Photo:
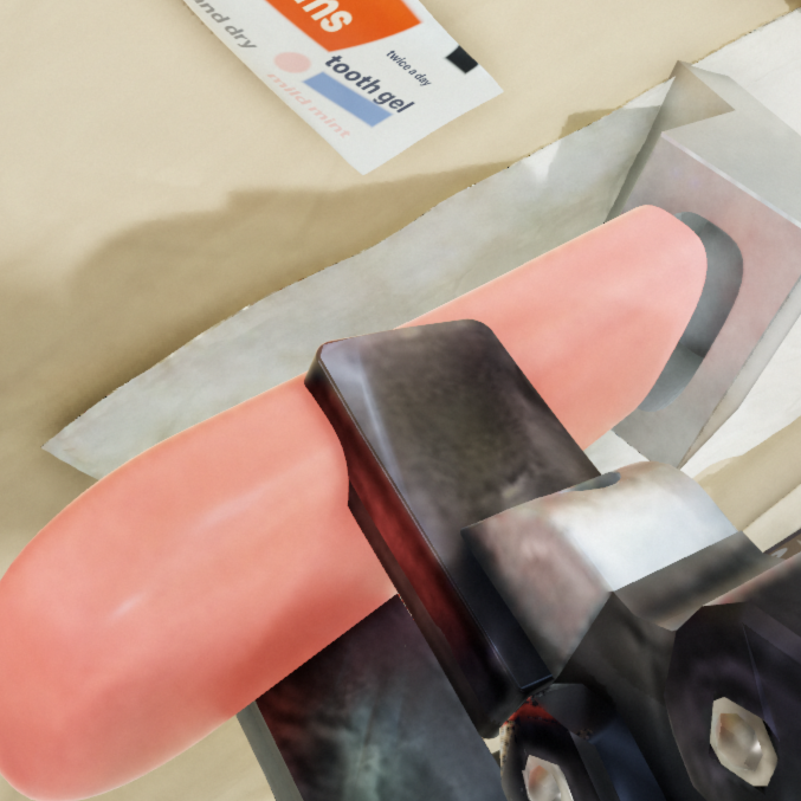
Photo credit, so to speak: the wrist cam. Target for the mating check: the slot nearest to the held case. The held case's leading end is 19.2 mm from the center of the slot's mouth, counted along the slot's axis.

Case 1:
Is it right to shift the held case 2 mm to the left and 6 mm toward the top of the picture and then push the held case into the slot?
Not yet. That move goes the wrong way. Shift the held case 2 mm to the left and 6 mm toward the bottom of the picture. Then guide it straight in.
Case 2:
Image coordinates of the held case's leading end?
(630, 318)
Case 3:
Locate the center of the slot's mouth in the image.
(667, 317)
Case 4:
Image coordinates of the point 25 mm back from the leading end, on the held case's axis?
(555, 366)
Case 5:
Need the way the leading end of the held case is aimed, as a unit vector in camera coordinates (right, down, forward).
[0.49, -0.24, 0.84]
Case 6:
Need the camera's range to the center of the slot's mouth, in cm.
18.2 cm
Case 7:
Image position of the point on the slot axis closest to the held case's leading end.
(622, 348)
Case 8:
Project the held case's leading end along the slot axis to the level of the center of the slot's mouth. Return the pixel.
(675, 288)
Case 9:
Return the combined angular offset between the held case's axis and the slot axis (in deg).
0 degrees
